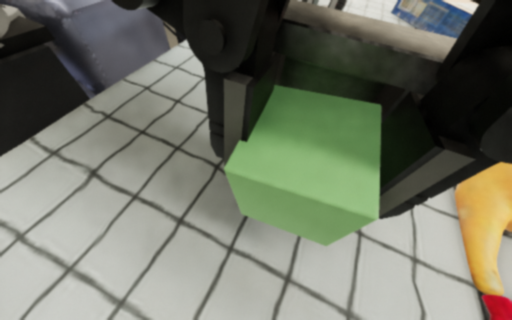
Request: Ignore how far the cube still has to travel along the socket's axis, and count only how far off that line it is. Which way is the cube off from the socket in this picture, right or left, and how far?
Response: Left, 0.7 mm
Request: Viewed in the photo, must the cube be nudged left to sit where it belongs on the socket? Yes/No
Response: No
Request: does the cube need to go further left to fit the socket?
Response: no
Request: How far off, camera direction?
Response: 3.8 mm too far from the camera.
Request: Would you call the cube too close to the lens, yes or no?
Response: No
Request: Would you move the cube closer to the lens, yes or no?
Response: Yes
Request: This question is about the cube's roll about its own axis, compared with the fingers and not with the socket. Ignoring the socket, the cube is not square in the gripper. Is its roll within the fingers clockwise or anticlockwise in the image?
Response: Anticlockwise
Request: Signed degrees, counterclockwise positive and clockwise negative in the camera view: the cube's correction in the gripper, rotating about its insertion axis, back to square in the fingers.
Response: -8°
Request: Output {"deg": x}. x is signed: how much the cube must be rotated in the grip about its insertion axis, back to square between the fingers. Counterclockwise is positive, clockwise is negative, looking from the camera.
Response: {"deg": -8}
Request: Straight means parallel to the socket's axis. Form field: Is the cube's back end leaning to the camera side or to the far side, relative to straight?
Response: The back end leans 4° to the far side.
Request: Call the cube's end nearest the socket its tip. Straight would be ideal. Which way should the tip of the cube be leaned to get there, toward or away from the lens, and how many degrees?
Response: Away from the lens, 4°
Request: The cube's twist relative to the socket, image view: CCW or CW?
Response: CCW
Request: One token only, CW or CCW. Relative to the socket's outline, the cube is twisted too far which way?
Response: CCW
